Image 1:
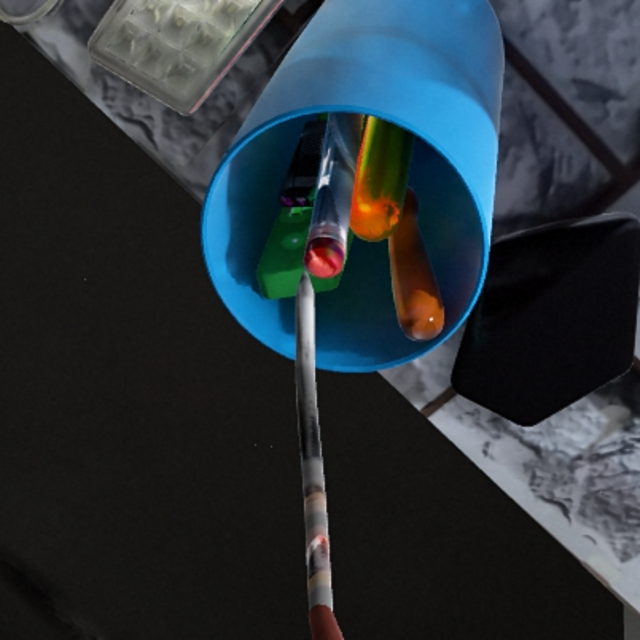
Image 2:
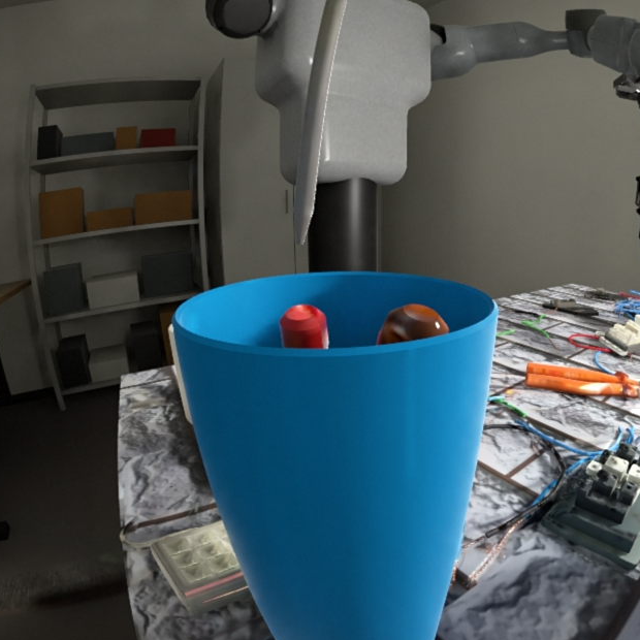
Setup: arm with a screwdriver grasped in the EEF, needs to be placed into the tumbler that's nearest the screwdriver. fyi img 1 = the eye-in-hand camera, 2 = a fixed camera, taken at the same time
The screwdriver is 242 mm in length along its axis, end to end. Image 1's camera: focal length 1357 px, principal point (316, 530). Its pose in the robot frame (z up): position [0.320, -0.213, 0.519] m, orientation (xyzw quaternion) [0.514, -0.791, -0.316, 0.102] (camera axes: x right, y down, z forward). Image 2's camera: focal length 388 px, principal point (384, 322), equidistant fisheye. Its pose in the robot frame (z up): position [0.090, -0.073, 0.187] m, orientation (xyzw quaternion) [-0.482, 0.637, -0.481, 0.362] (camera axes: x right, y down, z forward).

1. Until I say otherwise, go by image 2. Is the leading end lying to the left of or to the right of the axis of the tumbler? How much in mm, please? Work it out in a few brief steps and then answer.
Leading end at (299, 243), tumbler at (334, 296)
Gap along the axis ≈ 14.0 mm
Pushed straight in, it lands at (301, 296)
Its miss has a component of 32.7 px to the left
Scale that way ≈ 3.8 px/mm
Offset = 32.7 / 3.8 = 8.6 mm
Answer: left, 8.6 mm

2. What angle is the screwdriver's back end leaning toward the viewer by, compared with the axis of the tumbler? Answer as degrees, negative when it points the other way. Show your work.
If it were straight, the screwdriver would be seen about 86° from end-on
It's seen about 78° from end-on
Its back end leans 86 - 78 = 8° toward the viewer, so its leading end points away from the viewer
Answer: 8

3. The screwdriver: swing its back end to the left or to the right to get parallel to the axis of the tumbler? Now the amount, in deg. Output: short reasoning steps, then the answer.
Leading end at (299, 243)
50 mm back along its center line: (341, 53)
If it were straight, that would be at (300, 58)
The difference has a component of 40.4 px to the right
At about 3.97 px/mm, that's 40.4 / 3.97 = 10.2 mm
Its back end leans asin(10.2 / 50) = 12° that way, so its leading end points to the left
Answer: left, 12°
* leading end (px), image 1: (304, 274)
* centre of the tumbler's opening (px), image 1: (341, 248)
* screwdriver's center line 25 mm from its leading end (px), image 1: (310, 322)
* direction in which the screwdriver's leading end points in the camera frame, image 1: [-0.08, -0.65, 0.75]
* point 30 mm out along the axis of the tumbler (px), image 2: (332, 180)
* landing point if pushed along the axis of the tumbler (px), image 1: (312, 252)
